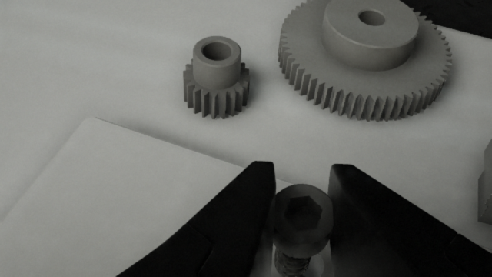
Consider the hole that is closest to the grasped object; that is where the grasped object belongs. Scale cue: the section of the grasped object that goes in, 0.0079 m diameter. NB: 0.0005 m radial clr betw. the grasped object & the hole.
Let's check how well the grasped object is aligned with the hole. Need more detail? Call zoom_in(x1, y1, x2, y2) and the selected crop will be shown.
zoom_in(210, 127, 360, 277)
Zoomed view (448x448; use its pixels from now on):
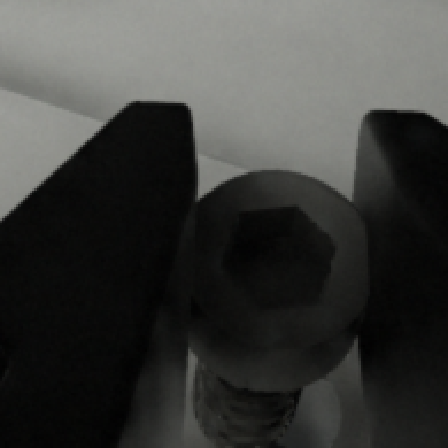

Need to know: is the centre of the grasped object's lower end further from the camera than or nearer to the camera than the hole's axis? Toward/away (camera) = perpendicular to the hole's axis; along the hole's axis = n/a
Nearer

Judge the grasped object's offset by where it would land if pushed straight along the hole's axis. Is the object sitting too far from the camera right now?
No

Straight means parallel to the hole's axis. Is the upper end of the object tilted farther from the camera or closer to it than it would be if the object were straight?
closer

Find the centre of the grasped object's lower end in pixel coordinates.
(242, 402)

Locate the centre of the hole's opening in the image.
(285, 409)

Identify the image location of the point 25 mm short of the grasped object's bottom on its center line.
(273, 276)

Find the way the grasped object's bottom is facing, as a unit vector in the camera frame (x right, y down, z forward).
[-0.01, 0.51, 0.86]

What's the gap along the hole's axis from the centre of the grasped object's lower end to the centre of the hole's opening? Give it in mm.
8.0 mm

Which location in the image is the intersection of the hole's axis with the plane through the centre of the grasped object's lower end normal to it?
(299, 359)
